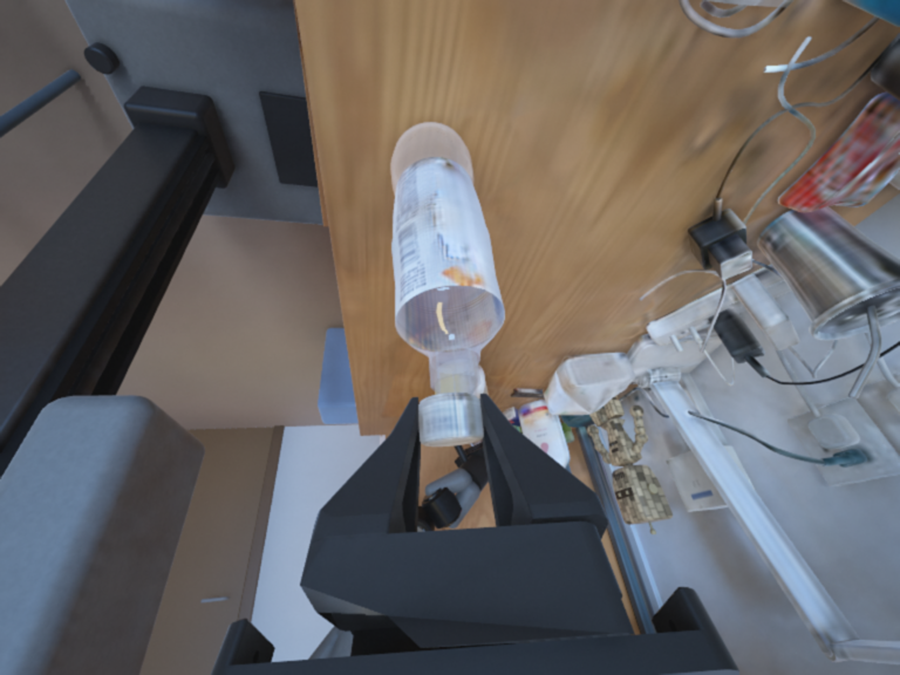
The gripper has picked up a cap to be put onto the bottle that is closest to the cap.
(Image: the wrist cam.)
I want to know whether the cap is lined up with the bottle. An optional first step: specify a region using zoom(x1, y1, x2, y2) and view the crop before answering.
zoom(380, 320, 510, 450)
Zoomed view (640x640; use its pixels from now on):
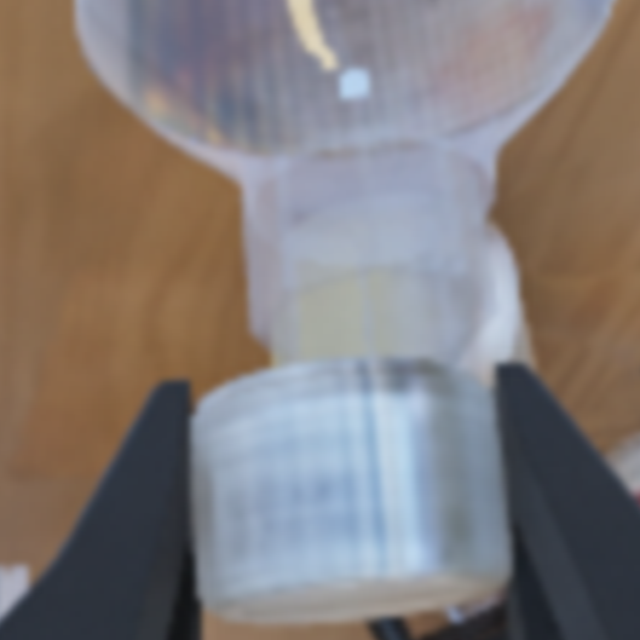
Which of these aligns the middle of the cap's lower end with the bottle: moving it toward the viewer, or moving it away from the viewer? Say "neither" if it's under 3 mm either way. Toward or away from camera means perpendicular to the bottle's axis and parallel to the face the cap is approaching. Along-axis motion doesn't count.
neither
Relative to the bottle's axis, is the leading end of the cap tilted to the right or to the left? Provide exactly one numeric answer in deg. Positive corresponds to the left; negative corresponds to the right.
-1
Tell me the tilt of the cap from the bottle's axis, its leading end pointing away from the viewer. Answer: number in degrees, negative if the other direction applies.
-10
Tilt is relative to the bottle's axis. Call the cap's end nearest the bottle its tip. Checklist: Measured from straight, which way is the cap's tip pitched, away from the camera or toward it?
The tip is pitched 10° toward the camera.
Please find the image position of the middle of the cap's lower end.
(339, 393)
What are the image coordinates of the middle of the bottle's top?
(375, 323)
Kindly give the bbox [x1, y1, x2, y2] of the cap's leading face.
[197, 352, 480, 428]
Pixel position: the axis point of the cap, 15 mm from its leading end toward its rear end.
(353, 553)
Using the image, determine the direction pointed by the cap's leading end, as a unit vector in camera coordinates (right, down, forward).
[-0.09, -0.91, 0.41]
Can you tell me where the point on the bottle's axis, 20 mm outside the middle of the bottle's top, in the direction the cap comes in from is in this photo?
(399, 522)
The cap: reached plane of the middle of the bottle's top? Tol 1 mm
no
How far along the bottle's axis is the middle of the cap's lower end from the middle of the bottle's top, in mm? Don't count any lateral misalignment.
7 mm
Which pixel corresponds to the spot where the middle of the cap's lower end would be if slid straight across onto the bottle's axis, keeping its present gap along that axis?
(383, 385)
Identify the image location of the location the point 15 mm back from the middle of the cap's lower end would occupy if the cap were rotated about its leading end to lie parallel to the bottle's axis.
(355, 546)
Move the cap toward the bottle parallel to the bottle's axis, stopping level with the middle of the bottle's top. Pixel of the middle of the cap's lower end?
(333, 330)
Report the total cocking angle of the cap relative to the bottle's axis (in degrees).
10°
